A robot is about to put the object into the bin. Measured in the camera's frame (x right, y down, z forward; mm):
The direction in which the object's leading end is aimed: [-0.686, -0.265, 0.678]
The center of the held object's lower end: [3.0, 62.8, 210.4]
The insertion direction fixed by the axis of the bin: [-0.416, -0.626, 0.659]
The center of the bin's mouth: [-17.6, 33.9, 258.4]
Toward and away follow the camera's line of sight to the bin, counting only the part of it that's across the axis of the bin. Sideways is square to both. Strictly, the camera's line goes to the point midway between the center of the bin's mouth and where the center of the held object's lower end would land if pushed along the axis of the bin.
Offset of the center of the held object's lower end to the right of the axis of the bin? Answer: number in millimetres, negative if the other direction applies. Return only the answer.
-1
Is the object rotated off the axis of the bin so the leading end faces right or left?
left
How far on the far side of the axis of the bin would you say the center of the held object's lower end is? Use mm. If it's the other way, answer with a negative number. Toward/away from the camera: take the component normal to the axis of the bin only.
-13
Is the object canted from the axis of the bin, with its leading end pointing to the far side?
yes
